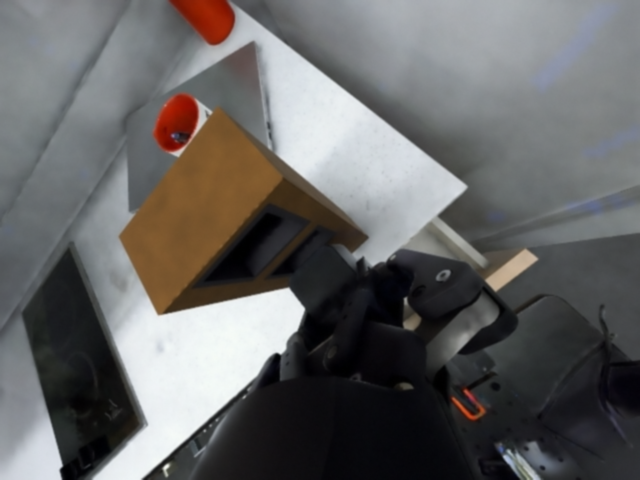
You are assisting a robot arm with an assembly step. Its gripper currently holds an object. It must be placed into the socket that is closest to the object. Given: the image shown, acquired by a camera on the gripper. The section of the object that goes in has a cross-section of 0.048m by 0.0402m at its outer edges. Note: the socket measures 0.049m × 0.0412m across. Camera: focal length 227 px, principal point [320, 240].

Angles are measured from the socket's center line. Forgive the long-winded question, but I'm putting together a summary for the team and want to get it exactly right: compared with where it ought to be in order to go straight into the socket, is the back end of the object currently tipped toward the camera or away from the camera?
Away

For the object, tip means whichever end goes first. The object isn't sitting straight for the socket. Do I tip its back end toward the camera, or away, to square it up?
Toward

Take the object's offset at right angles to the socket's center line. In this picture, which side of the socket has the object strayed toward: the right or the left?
It has strayed toward the right.

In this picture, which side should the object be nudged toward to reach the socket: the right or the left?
It should be nudged toward the left.

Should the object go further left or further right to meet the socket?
left
